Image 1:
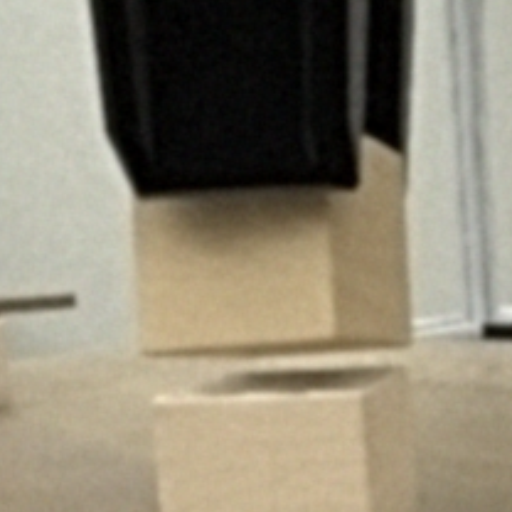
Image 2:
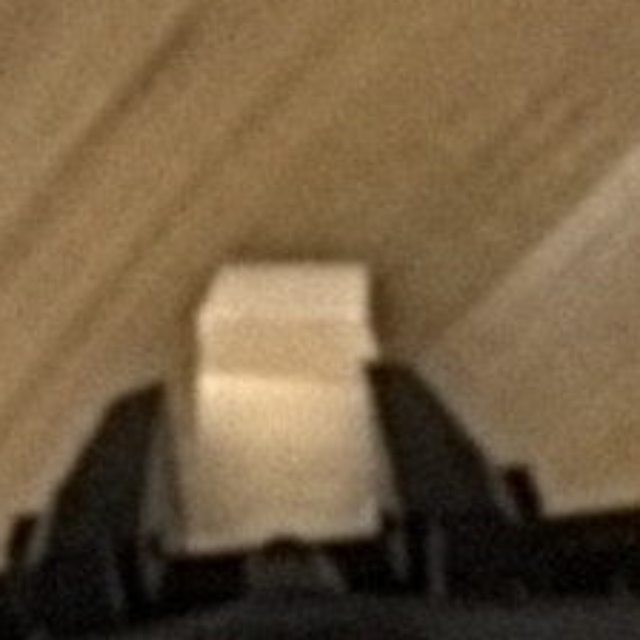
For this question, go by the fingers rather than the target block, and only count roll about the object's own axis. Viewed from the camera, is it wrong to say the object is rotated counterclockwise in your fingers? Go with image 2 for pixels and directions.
Yes

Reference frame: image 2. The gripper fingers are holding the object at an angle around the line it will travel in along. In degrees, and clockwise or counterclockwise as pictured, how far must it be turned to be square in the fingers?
12.3 degrees, counterclockwise

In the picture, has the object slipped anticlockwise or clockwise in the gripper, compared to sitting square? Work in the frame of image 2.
clockwise

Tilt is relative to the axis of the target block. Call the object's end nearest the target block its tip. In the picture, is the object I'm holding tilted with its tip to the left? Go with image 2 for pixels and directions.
Yes

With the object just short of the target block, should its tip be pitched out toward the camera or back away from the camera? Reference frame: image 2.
Out toward the camera

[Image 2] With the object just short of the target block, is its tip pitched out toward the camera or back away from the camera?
Back away from the camera

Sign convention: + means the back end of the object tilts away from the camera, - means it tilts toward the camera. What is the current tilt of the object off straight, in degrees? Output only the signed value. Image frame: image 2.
-2.7

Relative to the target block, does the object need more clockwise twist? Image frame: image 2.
No.
